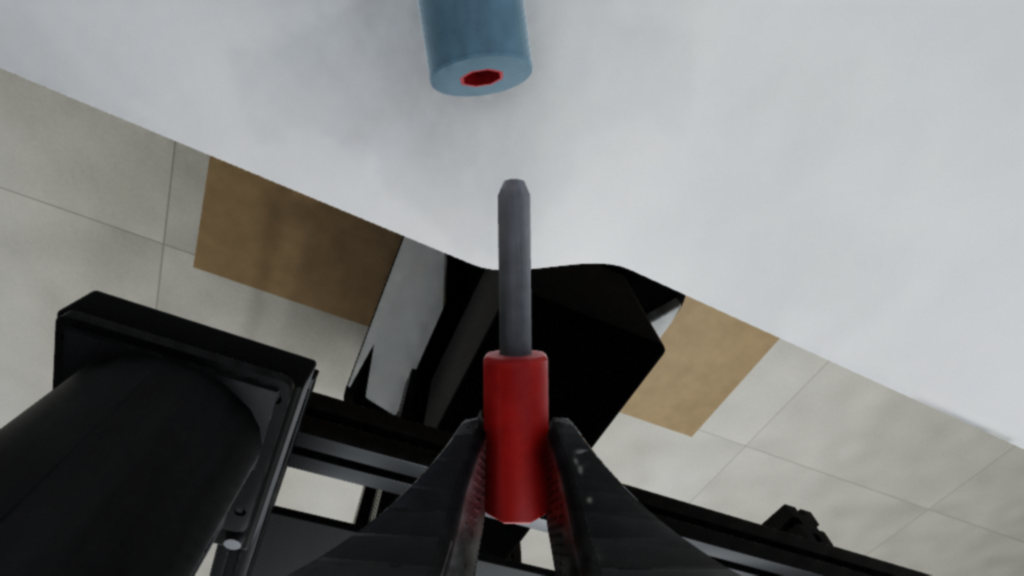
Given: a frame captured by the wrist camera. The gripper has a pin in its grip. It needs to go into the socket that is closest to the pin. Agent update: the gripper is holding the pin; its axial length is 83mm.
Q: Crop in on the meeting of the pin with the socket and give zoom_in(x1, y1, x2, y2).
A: zoom_in(300, 0, 640, 340)
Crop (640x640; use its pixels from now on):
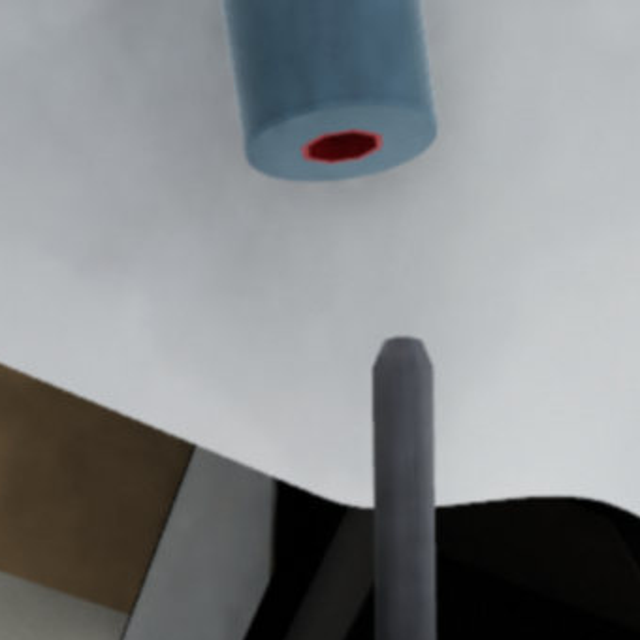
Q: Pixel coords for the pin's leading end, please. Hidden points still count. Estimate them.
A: (402, 340)
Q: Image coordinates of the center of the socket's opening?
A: (342, 147)
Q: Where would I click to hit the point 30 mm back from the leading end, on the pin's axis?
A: (404, 566)
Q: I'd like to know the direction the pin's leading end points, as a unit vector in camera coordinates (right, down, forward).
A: [-0.01, -1.00, -0.03]
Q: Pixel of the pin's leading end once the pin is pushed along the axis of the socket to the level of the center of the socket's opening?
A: (374, 142)
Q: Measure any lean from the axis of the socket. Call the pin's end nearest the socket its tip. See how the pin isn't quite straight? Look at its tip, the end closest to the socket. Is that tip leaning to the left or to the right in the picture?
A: Right
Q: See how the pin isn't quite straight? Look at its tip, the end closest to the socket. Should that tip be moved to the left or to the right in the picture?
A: Left
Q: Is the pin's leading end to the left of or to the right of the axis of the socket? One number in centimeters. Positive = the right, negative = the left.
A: 0.43
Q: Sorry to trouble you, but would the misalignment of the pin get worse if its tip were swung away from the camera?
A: Yes
